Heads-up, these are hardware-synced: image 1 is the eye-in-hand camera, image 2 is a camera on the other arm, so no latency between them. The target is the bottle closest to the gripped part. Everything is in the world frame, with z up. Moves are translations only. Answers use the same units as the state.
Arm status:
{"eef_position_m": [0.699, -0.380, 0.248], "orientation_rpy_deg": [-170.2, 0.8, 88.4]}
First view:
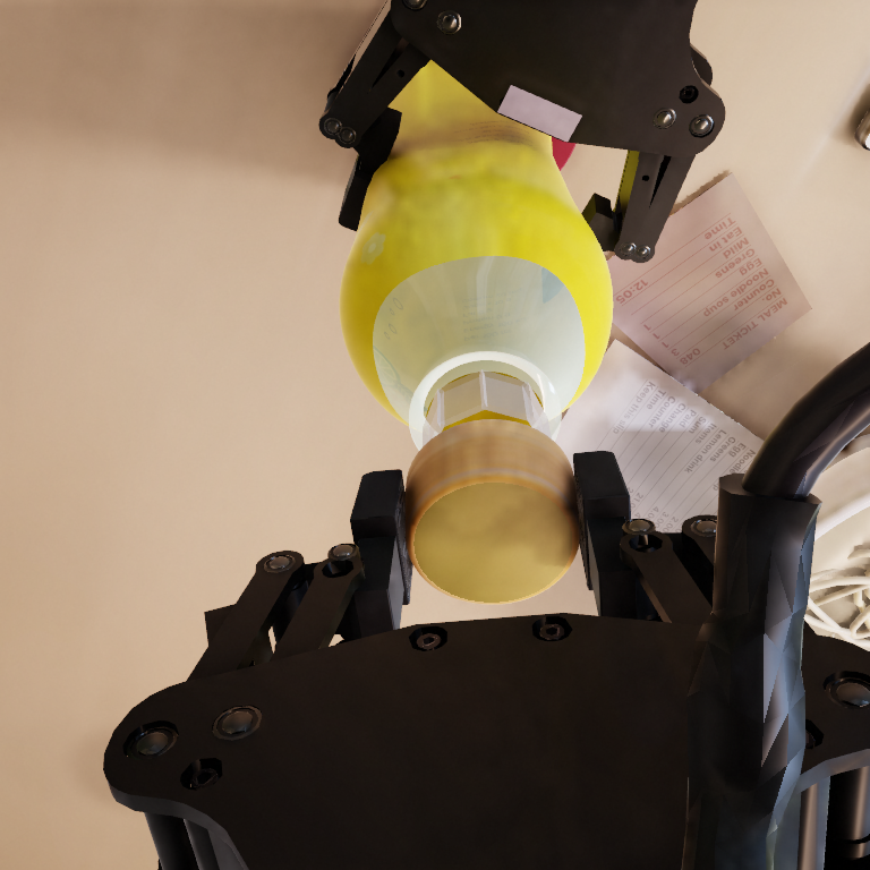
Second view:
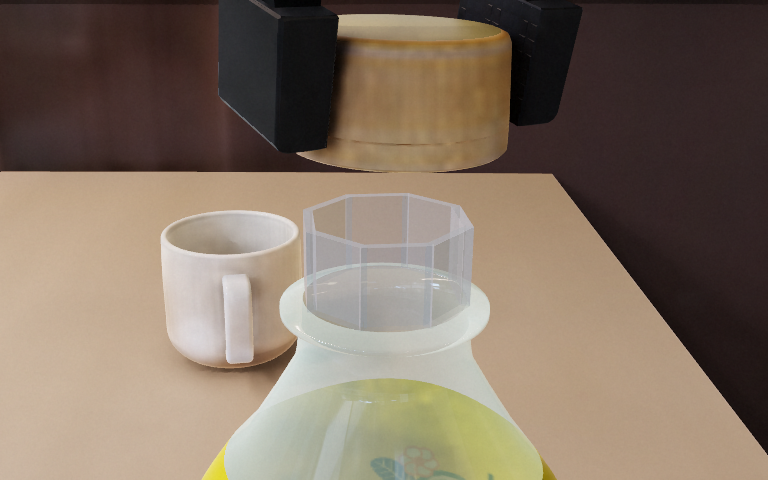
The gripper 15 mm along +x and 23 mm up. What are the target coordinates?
[0.714, -0.380, 0.271]
